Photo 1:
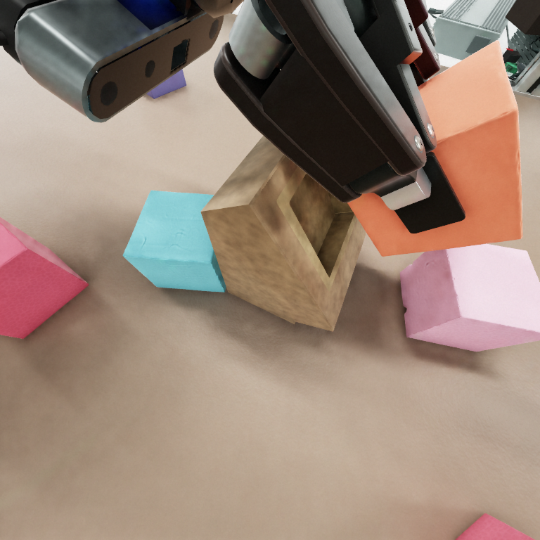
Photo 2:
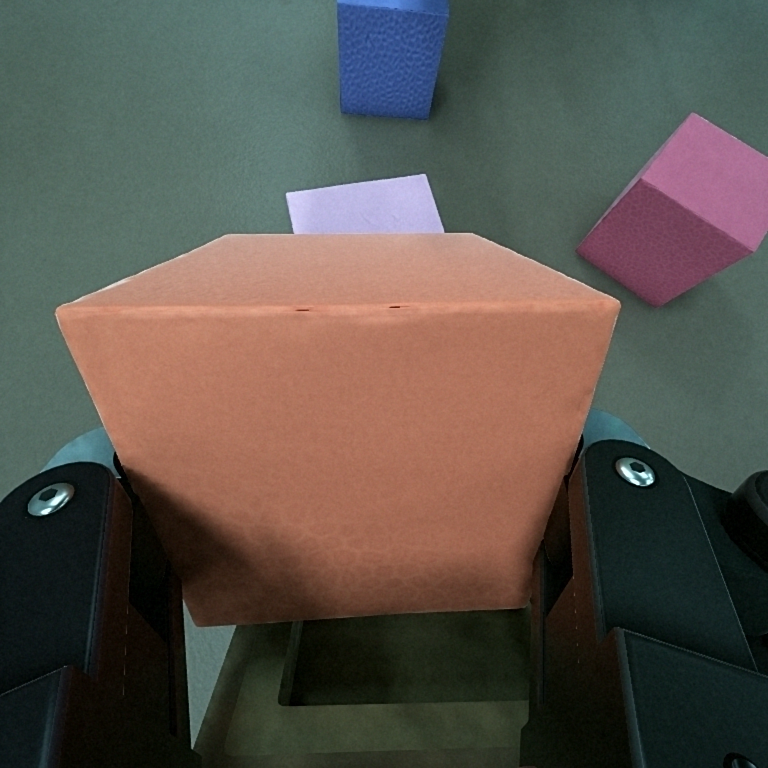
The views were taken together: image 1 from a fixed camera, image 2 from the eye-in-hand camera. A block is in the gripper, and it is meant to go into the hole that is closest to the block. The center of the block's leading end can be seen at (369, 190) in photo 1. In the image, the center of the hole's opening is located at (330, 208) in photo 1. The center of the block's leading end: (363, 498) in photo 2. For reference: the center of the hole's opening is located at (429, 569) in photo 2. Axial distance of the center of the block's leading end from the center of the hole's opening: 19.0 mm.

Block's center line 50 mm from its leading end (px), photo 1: (479, 152)
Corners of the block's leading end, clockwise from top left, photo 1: (359, 120), (392, 195), (380, 259), (334, 183)
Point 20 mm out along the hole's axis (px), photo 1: (362, 205)
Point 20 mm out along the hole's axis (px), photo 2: (435, 504)
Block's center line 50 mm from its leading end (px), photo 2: (356, 309)
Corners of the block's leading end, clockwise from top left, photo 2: (265, 431), (456, 424), (528, 610), (193, 631)
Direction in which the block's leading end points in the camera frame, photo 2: [0.00, 0.87, 0.49]
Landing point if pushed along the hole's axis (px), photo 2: (361, 558)
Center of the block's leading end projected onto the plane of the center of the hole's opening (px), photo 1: (340, 194)
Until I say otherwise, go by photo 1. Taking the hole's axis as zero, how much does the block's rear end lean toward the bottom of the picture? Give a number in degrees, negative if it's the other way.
-12
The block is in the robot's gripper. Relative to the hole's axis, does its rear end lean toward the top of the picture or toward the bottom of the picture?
Up
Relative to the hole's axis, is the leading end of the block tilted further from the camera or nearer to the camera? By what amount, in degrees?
Further, 5°
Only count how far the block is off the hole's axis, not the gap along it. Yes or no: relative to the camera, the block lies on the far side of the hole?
Yes
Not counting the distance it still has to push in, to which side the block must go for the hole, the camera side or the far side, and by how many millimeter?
To the camera side, 16.7 mm.
